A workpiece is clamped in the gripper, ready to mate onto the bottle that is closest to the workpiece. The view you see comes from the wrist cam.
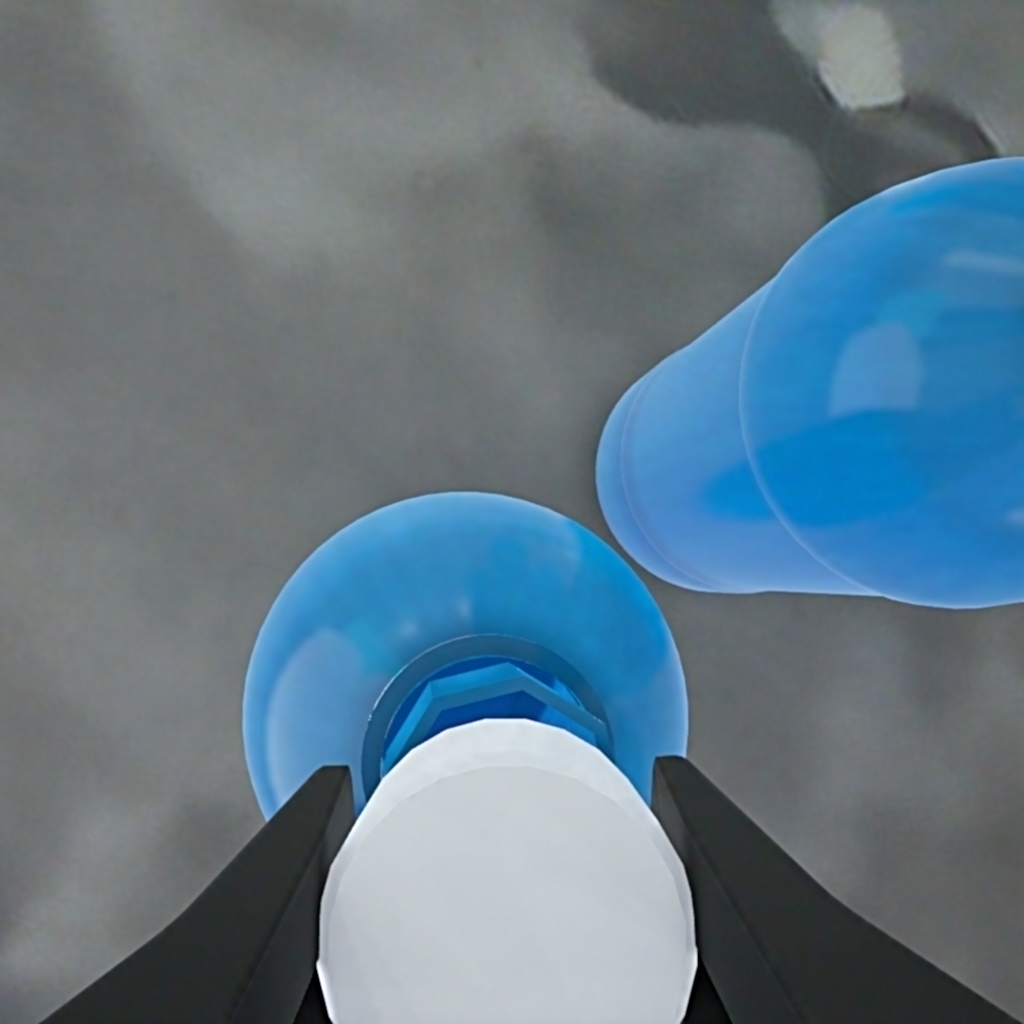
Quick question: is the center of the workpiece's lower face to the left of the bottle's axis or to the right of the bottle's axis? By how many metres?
0.0003 m left

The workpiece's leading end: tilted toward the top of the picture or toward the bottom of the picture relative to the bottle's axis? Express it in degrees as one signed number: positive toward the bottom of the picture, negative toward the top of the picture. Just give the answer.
1

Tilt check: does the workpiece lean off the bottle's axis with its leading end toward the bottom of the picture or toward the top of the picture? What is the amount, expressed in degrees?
1 deg down

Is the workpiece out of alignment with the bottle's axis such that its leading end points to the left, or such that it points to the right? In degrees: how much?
4 deg right

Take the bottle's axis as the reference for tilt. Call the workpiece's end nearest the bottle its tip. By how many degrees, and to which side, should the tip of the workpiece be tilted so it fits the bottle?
4° to the left

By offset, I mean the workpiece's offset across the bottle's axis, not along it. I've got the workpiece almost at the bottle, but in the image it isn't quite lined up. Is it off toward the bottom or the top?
bottom

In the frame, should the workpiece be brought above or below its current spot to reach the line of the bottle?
Above
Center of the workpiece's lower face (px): (505,874)
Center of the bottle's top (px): (505,798)
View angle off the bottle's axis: 11 deg
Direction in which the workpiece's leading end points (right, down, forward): [-0.01, 0.07, 1.00]
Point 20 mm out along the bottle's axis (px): (524,842)

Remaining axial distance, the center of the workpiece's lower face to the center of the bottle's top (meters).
Unclear when looking along the axis: probably 0.0000 to 0.0070 m. A look from the side would help.
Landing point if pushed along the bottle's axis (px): (502,866)
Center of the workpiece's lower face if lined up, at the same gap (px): (508,804)
